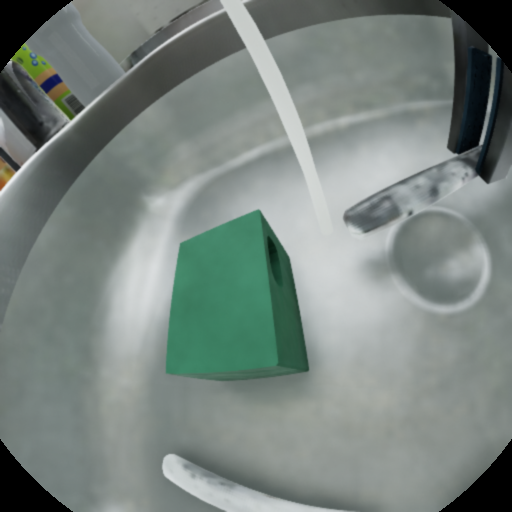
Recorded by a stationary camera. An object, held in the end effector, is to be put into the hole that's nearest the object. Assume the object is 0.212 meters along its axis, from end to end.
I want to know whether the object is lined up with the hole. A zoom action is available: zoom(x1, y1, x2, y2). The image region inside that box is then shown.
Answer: zoom(200, 120, 490, 410)
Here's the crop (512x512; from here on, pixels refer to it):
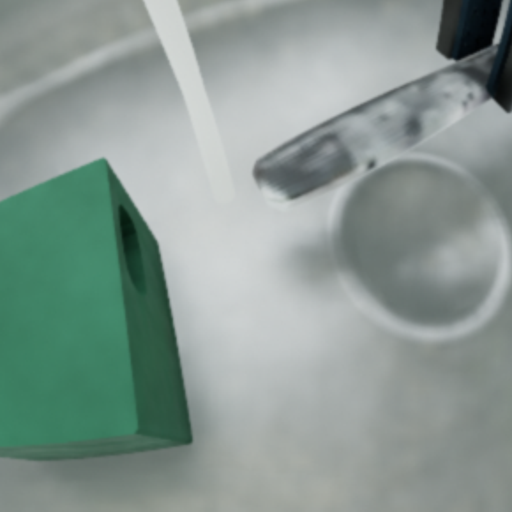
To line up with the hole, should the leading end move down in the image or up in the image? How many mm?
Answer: down, 3.5 mm
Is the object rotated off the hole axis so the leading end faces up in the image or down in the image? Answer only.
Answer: down
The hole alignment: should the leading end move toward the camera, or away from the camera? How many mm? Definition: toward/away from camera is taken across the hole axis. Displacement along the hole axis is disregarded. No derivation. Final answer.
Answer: toward, 11.3 mm
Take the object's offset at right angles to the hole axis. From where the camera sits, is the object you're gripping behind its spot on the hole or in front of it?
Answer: Behind
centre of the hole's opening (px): (132, 249)
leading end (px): (260, 189)
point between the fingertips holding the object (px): (489, 72)
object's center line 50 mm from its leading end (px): (424, 106)
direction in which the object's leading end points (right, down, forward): [-0.85, 0.42, 0.33]
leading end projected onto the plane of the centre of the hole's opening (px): (138, 230)
